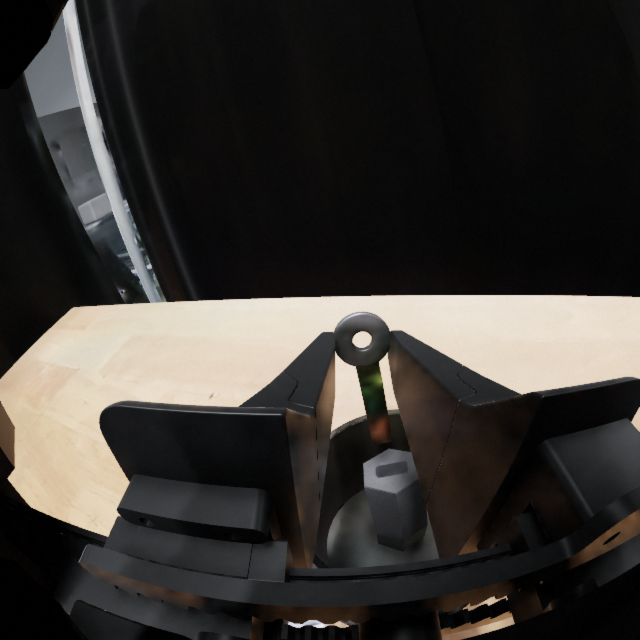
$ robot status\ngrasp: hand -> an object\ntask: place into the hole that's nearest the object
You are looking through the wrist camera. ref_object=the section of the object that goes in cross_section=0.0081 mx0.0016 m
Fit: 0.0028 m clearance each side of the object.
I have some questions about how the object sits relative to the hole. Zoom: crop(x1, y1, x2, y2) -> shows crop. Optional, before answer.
crop(320, 380, 450, 510)
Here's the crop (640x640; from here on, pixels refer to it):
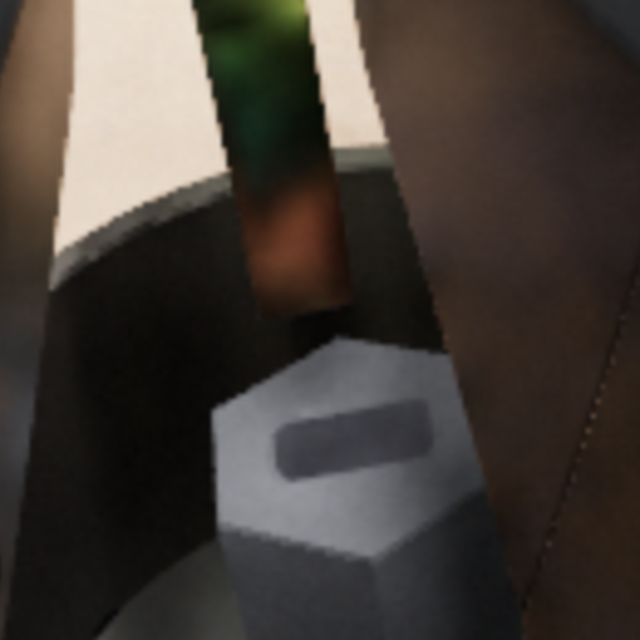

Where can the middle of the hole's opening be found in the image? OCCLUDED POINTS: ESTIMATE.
[354, 439]

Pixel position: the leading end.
[308, 311]

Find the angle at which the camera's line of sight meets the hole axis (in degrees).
45

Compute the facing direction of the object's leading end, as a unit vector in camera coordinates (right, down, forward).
[0.24, 0.92, 0.30]

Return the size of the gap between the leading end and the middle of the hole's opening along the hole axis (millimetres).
13.2

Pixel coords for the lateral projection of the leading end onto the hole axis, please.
[333, 326]

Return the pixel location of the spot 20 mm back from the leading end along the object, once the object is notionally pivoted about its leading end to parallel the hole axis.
[267, 112]

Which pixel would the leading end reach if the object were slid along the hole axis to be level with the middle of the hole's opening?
[330, 423]

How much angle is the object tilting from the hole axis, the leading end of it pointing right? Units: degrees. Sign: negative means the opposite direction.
0

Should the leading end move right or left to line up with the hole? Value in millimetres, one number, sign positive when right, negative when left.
+1.7

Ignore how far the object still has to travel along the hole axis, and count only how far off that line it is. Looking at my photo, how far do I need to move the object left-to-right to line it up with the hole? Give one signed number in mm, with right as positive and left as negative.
+1.7 mm

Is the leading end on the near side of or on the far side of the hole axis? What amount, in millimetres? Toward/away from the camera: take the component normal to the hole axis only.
2.6 mm to the far side

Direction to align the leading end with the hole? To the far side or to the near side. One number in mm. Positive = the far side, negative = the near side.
-2.6
